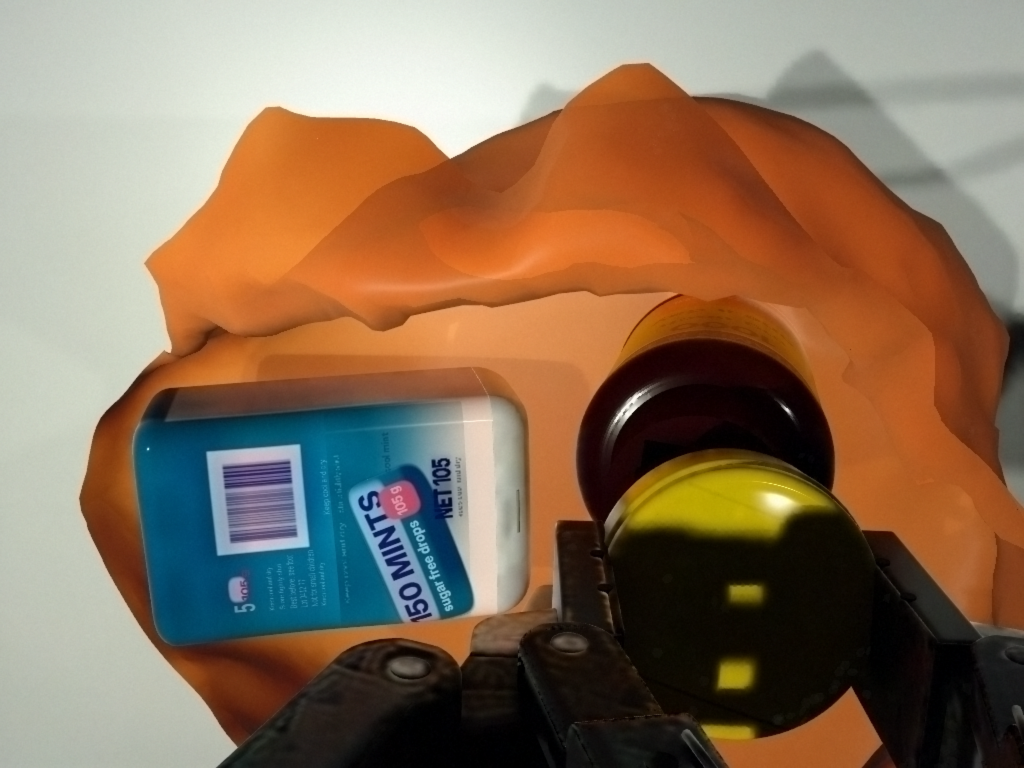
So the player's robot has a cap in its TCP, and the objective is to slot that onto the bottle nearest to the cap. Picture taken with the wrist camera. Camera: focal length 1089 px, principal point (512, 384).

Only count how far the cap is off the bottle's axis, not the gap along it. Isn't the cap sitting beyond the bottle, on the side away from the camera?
Yes
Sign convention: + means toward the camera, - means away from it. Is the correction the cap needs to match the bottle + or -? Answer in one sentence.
The correction is +.
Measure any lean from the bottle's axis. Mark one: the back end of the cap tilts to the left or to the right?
right
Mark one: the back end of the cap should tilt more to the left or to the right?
left
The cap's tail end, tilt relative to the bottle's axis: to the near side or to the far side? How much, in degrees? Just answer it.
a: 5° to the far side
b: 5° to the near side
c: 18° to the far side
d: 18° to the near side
b
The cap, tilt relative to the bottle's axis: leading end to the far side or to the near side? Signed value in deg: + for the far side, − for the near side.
5
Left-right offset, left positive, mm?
-5 mm
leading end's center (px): (722, 576)
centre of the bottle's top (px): (696, 507)
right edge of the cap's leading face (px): (853, 585)
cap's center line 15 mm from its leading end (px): (741, 609)
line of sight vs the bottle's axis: 19°
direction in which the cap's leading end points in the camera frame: [0.02, -0.14, 0.99]
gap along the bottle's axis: 22 mm
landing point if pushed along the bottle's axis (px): (725, 526)
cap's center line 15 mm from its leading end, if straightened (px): (720, 617)
